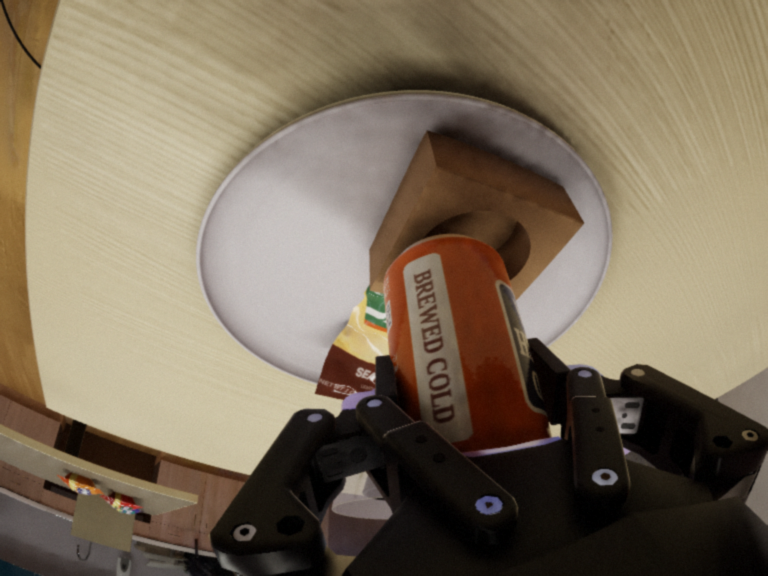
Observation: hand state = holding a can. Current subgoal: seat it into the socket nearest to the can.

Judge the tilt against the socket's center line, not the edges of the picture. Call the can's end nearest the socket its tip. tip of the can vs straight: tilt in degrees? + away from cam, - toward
-4°
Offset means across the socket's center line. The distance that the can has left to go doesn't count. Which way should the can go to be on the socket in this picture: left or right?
right
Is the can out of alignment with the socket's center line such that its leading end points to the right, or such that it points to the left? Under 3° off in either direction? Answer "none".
none
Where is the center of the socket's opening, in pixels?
(473, 257)
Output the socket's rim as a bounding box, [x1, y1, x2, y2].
[415, 211, 530, 295]
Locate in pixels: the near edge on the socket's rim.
(465, 212)
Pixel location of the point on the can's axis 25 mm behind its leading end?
(450, 310)
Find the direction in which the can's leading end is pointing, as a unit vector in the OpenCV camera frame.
[-0.07, -0.80, 0.60]
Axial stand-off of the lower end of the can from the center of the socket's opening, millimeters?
4.8 mm
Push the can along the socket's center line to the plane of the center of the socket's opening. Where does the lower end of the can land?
(440, 259)
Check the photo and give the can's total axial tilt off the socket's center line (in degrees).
4
